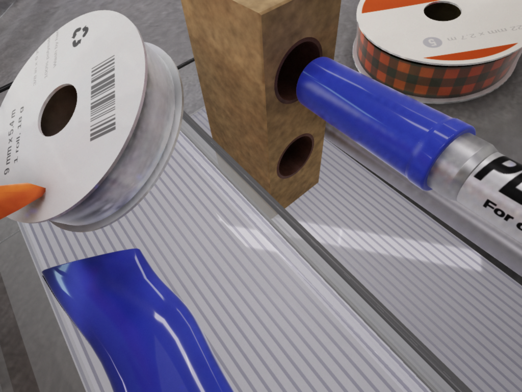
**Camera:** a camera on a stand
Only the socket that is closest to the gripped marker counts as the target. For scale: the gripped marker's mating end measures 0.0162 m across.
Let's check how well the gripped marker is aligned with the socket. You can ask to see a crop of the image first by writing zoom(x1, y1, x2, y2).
zoom(200, 0, 520, 320)
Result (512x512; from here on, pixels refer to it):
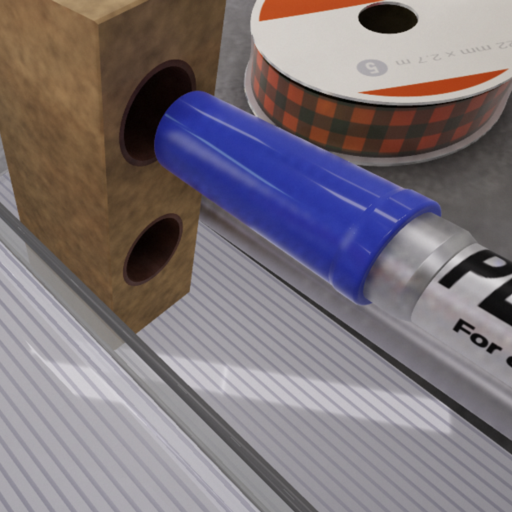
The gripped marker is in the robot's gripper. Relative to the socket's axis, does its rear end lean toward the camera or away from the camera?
Toward
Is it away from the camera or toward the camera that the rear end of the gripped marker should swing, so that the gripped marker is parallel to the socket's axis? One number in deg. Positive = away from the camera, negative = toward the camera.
+9
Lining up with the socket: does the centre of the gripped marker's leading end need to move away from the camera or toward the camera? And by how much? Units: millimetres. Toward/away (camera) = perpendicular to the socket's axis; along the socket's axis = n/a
0 mm
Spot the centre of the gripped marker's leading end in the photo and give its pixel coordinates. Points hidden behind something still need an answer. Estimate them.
(184, 130)
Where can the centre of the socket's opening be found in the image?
(158, 115)
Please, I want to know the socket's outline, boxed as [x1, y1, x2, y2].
[124, 66, 191, 160]
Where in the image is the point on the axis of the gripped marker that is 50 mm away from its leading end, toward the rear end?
(416, 268)
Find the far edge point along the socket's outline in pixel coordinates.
(181, 128)
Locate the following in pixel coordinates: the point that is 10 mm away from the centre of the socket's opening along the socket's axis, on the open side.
(196, 137)
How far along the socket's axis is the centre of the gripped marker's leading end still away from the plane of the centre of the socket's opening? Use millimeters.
7 mm
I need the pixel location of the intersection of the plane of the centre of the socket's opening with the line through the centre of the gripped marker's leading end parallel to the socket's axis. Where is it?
(158, 115)
